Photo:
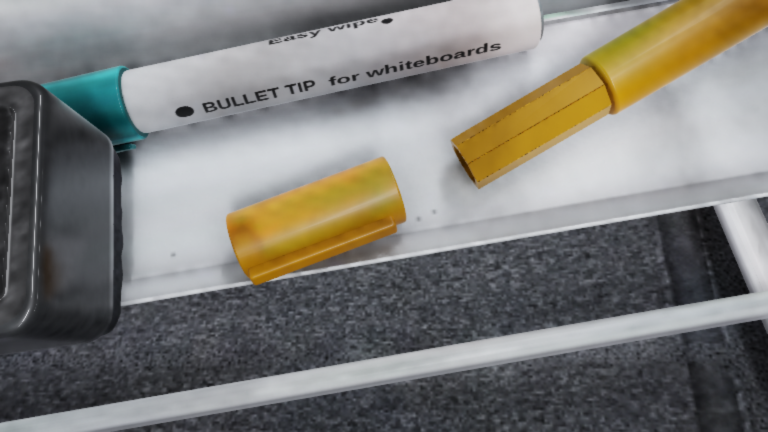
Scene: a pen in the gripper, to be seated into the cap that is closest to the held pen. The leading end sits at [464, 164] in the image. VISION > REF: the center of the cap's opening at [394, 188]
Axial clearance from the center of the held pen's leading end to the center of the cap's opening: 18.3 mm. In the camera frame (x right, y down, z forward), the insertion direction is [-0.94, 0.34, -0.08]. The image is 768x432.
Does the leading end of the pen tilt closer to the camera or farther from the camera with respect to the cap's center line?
Farther
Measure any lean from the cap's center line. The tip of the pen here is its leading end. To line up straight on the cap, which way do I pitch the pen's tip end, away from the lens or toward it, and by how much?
Toward the lens, 8°
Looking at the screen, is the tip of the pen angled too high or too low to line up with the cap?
Too low
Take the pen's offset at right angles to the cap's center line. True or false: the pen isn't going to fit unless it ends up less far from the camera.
True
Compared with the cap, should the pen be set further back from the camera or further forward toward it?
Further forward
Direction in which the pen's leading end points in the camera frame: [-0.86, 0.50, 0.06]
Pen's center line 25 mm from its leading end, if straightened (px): [559, 130]
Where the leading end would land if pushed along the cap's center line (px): [393, 189]
